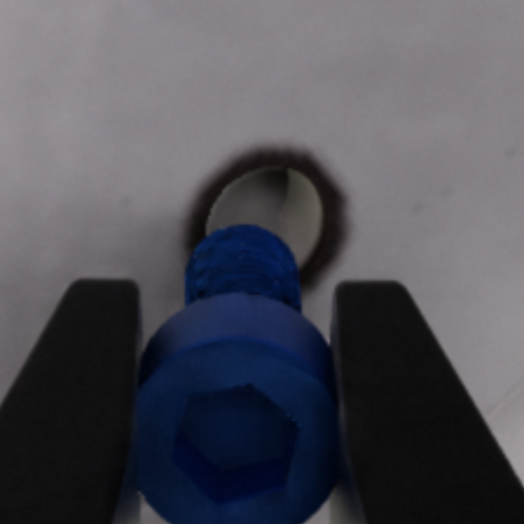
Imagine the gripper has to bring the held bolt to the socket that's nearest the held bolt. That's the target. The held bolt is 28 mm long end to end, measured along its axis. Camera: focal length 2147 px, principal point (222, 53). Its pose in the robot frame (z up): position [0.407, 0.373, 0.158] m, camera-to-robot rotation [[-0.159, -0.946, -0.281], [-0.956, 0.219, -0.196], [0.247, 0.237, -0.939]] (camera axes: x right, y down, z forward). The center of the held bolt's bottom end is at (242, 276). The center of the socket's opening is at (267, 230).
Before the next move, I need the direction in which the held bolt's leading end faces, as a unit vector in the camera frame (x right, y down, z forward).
[0.02, -0.23, 0.97]
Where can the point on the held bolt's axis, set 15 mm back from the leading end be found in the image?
(240, 357)
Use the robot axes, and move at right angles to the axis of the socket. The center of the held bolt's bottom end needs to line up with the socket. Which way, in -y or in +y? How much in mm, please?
3.9 mm -y
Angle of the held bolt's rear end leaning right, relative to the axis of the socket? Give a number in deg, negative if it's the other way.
-15
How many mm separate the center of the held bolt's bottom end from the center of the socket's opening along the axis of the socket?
7.7 mm
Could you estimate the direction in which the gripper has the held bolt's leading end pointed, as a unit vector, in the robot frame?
[-0.06, -0.26, -0.96]
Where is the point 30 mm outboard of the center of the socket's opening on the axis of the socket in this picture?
(401, 389)
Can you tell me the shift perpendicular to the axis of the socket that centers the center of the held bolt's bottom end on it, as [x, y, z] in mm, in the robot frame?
[-0.2, -3.9, 0.0]
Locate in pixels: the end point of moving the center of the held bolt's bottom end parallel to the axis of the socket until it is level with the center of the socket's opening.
(214, 240)
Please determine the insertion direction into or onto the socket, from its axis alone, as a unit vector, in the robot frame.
[0.00, 0.00, -1.00]
